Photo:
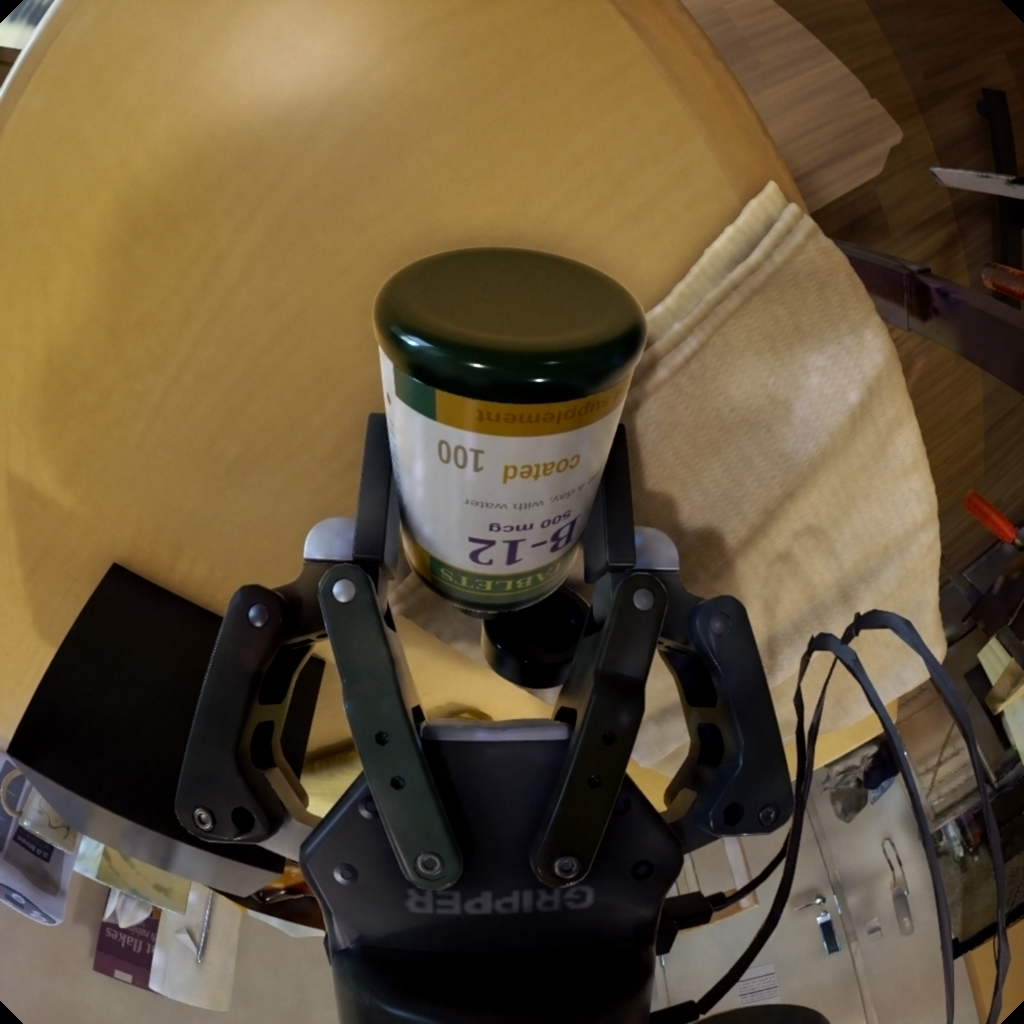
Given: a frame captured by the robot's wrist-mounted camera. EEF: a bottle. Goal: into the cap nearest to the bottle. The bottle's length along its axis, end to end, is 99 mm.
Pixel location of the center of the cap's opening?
(540, 618)
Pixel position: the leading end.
(487, 577)
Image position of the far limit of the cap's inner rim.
(542, 587)
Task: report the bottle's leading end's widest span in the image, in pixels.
93
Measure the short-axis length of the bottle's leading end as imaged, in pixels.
79
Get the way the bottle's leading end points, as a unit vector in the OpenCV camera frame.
[-0.08, 0.63, 0.77]
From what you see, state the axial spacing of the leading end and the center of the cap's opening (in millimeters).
13
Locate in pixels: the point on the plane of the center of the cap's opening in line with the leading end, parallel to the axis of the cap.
(485, 604)
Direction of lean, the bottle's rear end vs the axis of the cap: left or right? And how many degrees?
2° right
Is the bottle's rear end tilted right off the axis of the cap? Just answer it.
Yes
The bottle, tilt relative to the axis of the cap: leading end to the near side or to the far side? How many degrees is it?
15° to the far side
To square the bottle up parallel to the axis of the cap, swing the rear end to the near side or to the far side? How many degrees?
15° to the far side
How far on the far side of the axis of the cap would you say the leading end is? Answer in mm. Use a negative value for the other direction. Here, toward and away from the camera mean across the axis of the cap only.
4
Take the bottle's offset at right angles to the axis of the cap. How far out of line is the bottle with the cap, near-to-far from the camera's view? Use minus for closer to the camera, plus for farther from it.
+4 mm
